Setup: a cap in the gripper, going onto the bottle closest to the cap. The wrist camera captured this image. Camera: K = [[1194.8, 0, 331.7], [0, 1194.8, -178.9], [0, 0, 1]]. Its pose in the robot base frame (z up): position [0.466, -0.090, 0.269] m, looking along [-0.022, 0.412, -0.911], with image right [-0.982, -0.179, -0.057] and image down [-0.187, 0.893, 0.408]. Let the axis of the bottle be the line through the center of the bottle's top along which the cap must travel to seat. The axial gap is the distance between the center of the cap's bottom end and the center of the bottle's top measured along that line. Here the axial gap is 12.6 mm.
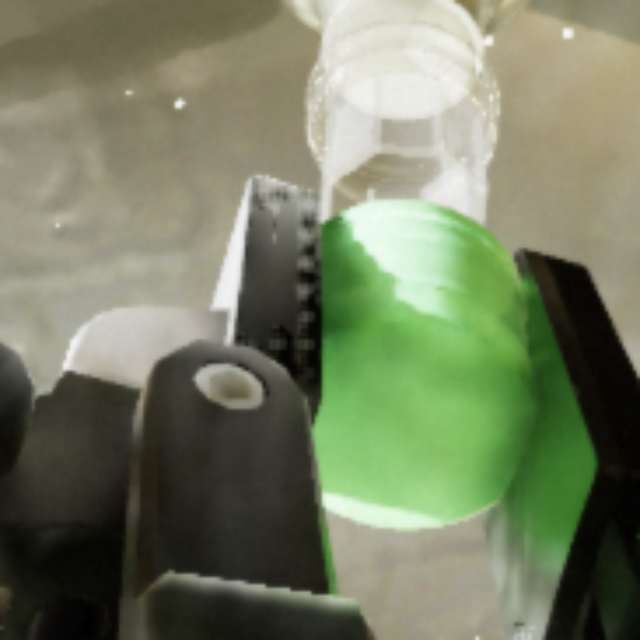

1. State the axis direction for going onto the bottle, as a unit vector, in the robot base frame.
[0.00, 0.00, -1.00]
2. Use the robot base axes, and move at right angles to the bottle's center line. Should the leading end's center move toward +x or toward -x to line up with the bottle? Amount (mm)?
0 mm
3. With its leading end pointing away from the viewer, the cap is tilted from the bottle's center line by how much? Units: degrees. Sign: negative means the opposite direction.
5
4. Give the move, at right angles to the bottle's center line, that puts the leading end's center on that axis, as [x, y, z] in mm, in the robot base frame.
[0.2, -0.1, 0.0]
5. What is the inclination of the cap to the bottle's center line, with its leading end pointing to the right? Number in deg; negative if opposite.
0
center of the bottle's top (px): (401, 212)
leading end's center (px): (402, 297)
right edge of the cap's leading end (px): (523, 300)
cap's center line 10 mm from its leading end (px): (403, 369)
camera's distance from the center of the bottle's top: 14.4 cm
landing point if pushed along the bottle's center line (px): (403, 212)
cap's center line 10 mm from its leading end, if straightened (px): (402, 376)
